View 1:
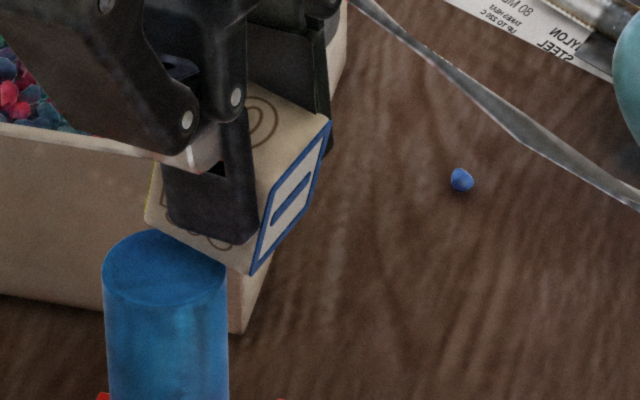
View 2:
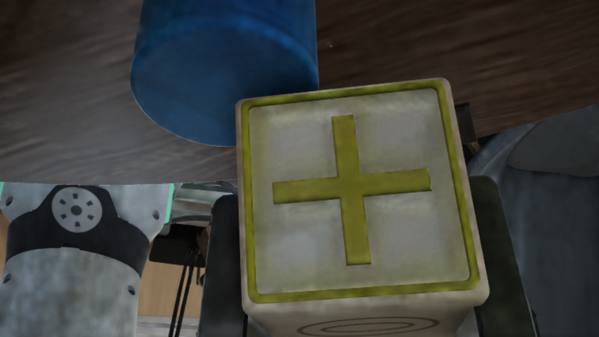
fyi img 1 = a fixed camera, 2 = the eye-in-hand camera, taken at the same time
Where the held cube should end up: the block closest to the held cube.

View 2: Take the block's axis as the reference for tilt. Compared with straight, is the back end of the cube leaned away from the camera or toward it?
Away from the camera
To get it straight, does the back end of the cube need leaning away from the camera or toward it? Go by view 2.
Toward the camera
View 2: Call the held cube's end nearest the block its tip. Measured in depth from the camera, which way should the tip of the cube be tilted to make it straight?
Away from the camera
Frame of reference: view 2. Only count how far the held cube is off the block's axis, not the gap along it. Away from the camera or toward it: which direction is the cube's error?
Away from the camera.
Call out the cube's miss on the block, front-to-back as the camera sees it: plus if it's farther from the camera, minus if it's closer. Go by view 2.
+3.4 mm
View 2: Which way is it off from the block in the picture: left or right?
Right
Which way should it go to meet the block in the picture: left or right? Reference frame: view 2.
Left
